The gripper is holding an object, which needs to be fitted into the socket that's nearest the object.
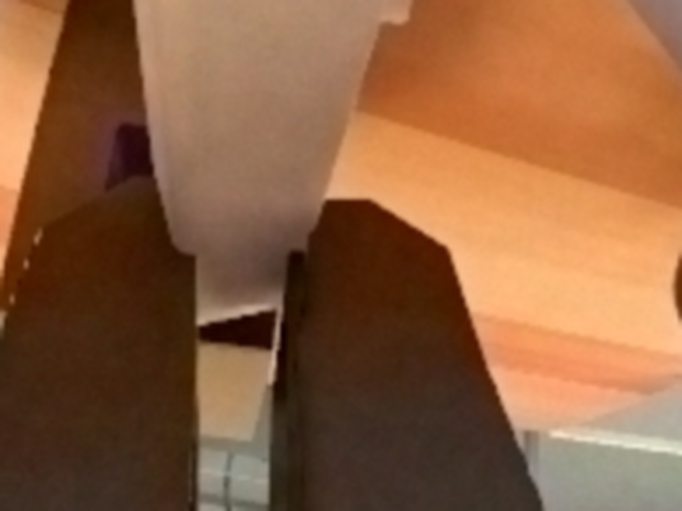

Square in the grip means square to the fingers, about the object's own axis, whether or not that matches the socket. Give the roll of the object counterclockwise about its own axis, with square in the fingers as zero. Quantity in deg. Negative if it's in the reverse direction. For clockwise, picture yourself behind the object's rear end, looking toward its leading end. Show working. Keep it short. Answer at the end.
Across its leading end, its midline runs from (171,277) to (283,254)
Square in the fingers, that would run from (170,264) to (284,267)
So it's rolled about 14° counterclockwise
Answer: 14

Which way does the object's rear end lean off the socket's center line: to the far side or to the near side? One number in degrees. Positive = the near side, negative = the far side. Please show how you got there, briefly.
Leading end at (227,266)
30 mm back along its center line: (236,151)
If it were straight, that would be at (244,106)
The difference has a component of 43.7 px to the near side
At about 12.76 px/mm, that's 43.7 / 12.76 = 3.4 mm
Its rear end leans asin(3.4 / 30) = 7° that way, so its leading end points to the far side
Answer: 7

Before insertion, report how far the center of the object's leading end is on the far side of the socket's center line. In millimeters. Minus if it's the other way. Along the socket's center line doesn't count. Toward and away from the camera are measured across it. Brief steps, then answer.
Leading end at (227,266), socket at (174,189)
Gap along the axis ≈ 2.9 mm
Pushed straight in, it lands at (226,277)
Its miss has a component of 85.8 px to the near side
Scale that way ≈ 9.33 px/mm
Offset = 85.8 / 9.33 = 9.2 mm
Answer: -9.2

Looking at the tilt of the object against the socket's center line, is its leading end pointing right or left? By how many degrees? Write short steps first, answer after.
Leading end at (227,266)
30 mm back along its center line: (236,151)
If it were straight, that would be at (244,106)
The difference has a component of 7.4 px left
At about 14.58 px/mm, that's 7.4 / 14.58 = 0.5 mm
Its rear end leans asin(0.5 / 30) = 1° that way, so its leading end points right
Answer: 1 degree right

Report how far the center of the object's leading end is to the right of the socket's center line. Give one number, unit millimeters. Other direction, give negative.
5.4

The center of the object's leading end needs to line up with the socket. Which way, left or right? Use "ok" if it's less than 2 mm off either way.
Left

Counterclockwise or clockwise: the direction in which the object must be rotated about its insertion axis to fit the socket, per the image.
clockwise

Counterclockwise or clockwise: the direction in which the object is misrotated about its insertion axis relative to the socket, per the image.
counterclockwise
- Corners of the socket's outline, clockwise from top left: (117,122), (250,140), (235,259), (94,239)
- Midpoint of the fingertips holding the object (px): (238,234)
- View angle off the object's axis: 15 degrees
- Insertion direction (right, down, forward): [-0.12, 0.58, 0.81]
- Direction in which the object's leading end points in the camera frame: [-0.10, 0.48, 0.87]
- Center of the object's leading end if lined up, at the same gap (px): (174,176)
